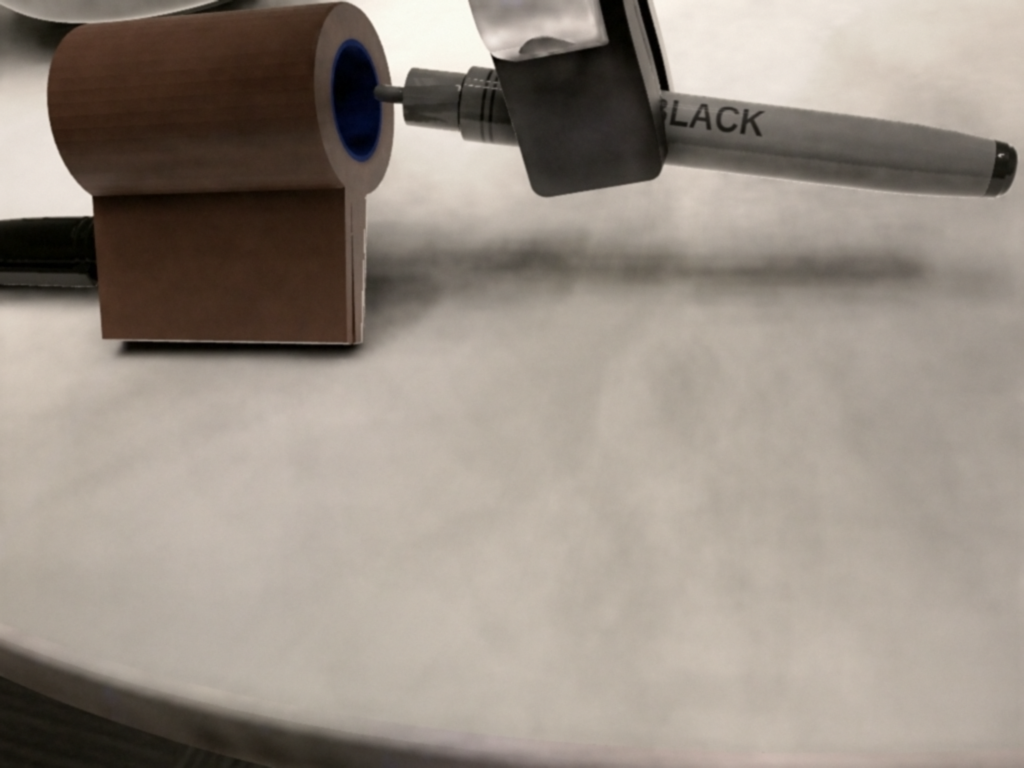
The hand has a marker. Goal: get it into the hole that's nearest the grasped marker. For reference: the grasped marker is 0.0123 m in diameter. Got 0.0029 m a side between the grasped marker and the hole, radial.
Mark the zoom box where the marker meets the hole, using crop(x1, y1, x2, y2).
crop(310, 0, 560, 250)
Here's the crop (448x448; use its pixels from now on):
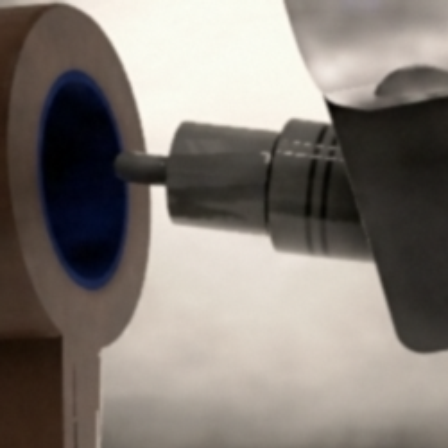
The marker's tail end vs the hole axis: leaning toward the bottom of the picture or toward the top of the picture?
down
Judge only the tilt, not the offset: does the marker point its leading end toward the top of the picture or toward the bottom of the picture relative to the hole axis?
up
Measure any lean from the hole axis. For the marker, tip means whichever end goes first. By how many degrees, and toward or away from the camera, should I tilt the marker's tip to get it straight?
5 degrees, away from the camera.
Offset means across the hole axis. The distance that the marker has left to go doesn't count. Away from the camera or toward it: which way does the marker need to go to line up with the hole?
toward
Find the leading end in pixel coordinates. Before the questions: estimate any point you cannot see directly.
(114, 164)
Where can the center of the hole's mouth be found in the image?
(85, 181)
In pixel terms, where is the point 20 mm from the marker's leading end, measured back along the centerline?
(320, 190)
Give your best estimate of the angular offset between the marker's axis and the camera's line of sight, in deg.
71 degrees
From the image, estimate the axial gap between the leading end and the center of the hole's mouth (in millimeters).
1.9 mm
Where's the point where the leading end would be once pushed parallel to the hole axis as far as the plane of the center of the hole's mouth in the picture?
(96, 166)
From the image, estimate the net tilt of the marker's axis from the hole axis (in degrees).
11 degrees
